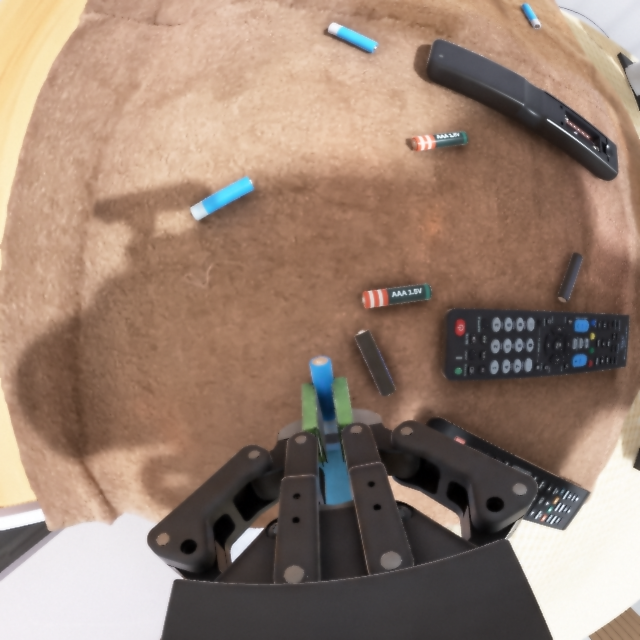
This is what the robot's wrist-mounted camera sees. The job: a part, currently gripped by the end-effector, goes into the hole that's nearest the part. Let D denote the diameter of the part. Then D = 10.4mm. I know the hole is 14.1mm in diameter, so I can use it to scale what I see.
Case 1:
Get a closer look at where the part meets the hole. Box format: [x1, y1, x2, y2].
[280, 360, 390, 470]
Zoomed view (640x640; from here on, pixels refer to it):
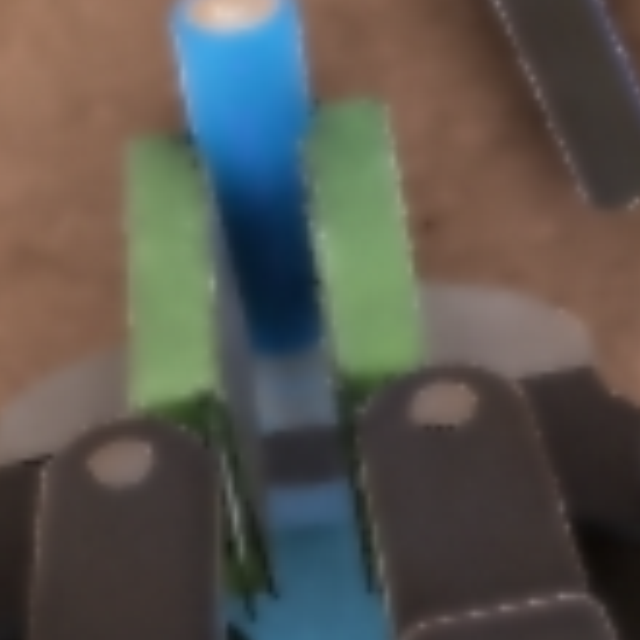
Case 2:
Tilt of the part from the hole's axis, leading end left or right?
Right
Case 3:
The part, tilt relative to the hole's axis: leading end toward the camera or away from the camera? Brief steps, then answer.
If it were straight, the part would be seen about 68° from end-on
It's seen about 48° from end-on
Its rear end leans 68 - 48 = 20° toward the camera, so its leading end points away from the camera
Final answer: Away
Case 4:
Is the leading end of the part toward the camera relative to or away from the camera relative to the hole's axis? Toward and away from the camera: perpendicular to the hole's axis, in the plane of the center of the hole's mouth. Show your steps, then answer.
Leading end at (294, 389), hole at (305, 455)
Gap along the axis ≈ 6.0 mm
Pushed straight in, it lands at (300, 445)
Its miss has a component of 9.8 px away from the camera
Scale that way ≈ 4.13 px/mm
Offset = 9.8 / 4.13 = 2.4 mm
Final answer: Away
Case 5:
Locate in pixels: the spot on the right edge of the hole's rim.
(379, 446)
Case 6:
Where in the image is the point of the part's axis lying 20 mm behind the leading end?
(268, 227)
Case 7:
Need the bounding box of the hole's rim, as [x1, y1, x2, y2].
[231, 425, 379, 486]
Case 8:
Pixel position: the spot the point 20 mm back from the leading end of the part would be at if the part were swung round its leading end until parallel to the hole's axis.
(273, 191)
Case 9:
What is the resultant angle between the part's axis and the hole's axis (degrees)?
21
